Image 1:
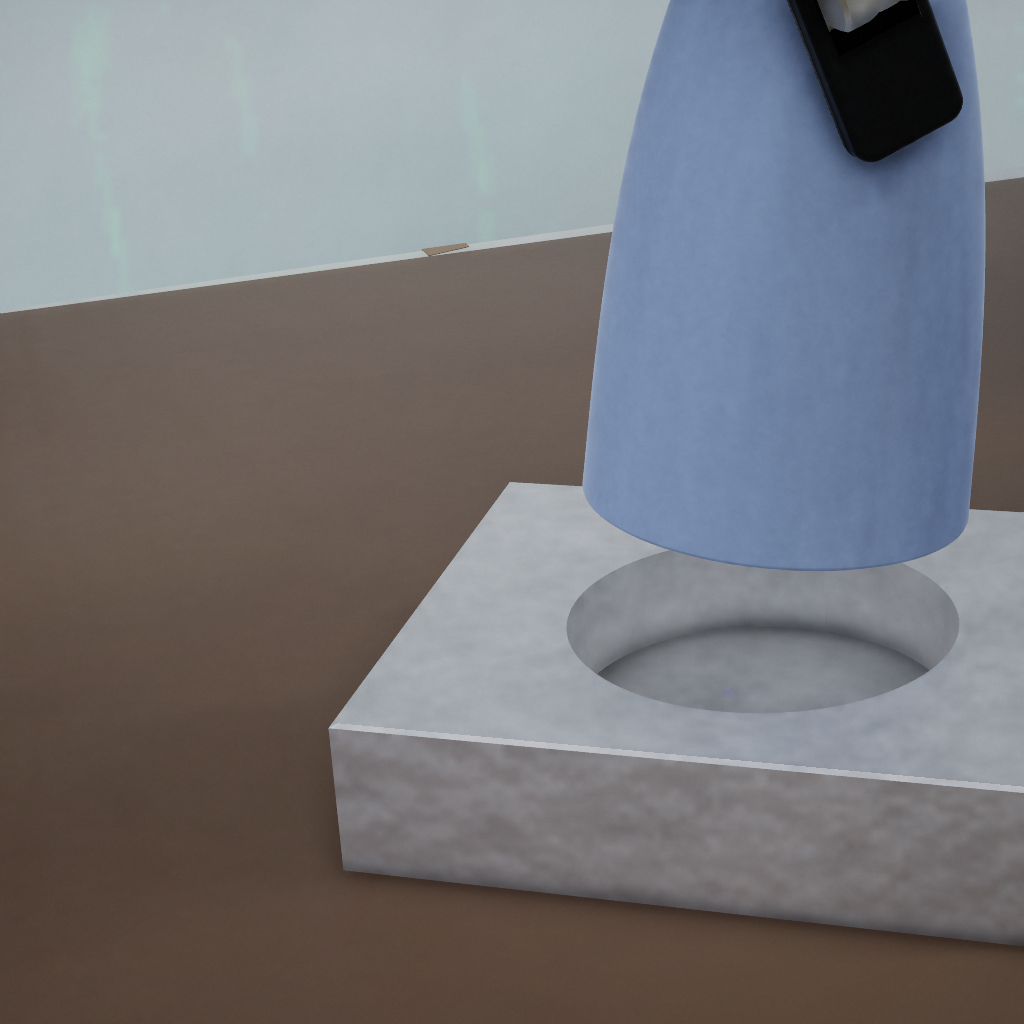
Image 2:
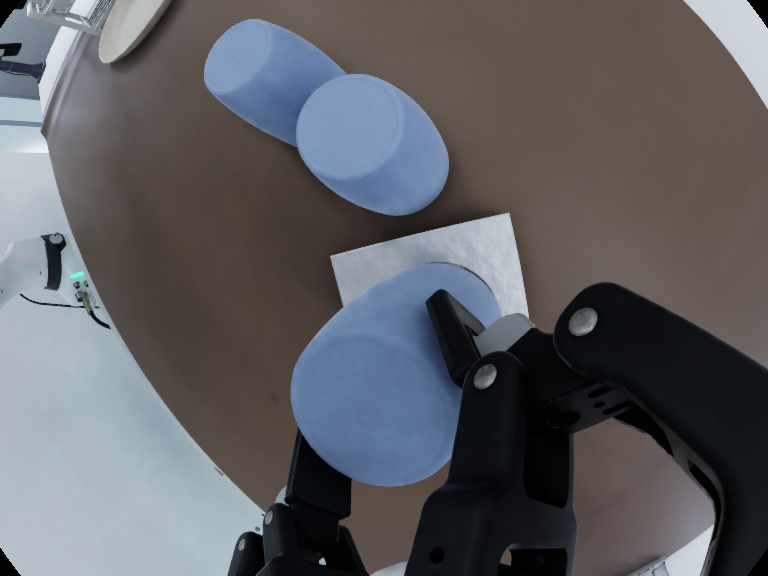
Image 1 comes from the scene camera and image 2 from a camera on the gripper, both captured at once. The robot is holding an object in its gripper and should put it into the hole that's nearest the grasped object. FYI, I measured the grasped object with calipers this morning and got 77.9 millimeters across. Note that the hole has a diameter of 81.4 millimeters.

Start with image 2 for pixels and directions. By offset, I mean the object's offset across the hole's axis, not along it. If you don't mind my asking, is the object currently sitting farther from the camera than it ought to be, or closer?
closer

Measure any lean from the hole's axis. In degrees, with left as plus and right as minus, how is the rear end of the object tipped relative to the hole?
+6°

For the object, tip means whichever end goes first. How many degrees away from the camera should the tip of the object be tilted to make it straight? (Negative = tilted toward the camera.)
-2°

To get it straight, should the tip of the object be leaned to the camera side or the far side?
Lean it 2° to the camera side.
